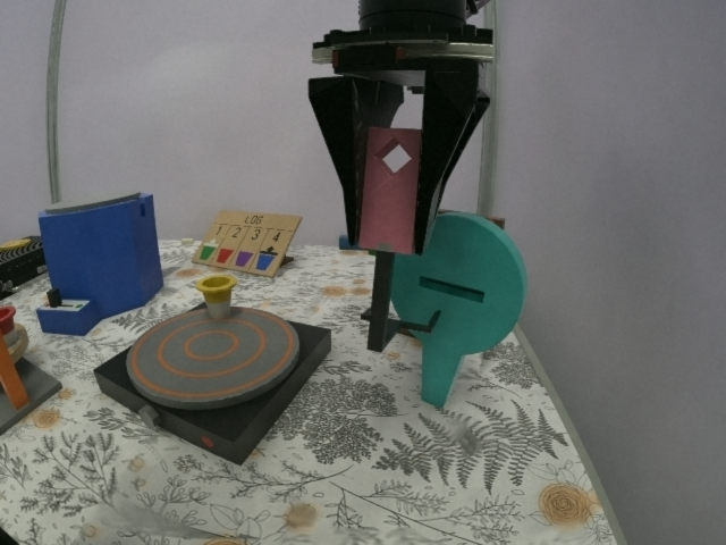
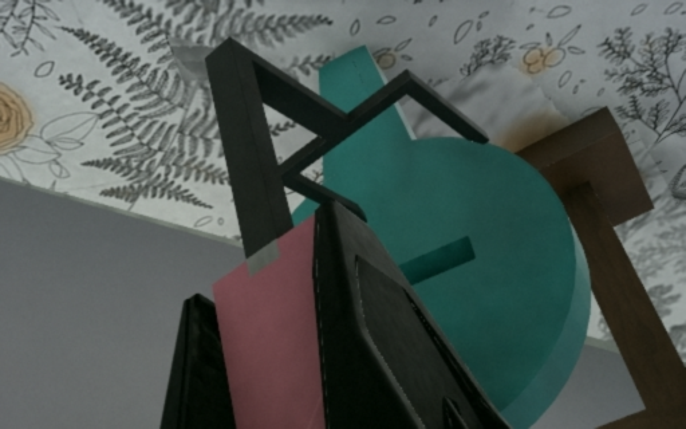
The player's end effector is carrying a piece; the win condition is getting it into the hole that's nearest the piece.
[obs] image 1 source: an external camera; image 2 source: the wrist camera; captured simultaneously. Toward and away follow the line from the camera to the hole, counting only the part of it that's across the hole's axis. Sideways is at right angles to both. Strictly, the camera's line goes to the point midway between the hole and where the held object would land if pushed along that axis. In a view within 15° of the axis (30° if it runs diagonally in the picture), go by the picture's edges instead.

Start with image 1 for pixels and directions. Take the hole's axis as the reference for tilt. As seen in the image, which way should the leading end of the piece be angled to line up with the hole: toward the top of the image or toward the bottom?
top
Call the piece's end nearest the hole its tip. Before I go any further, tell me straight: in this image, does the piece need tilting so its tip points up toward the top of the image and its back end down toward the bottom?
Yes
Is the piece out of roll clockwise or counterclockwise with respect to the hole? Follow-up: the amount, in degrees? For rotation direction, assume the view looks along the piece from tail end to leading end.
1° counterclockwise
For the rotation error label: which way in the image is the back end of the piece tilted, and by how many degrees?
Right, 13°
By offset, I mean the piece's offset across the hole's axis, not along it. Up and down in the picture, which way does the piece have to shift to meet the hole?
Up
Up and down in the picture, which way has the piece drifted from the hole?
Down
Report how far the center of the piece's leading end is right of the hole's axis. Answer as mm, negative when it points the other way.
-22.0
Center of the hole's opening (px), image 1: (450, 289)
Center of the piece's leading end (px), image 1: (409, 307)
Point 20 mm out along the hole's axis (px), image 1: (440, 298)
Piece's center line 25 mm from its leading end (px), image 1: (400, 317)
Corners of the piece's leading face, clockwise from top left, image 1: (379, 299), (441, 310), (440, 315), (379, 303)
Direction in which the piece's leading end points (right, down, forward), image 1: [0.35, -0.17, 0.92]
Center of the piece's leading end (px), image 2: (421, 180)
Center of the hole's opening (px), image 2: (394, 279)
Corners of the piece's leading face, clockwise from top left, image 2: (360, 216), (485, 131), (489, 141), (363, 225)
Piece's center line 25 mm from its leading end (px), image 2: (369, 148)
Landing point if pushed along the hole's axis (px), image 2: (449, 220)
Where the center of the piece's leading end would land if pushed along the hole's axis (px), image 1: (422, 297)
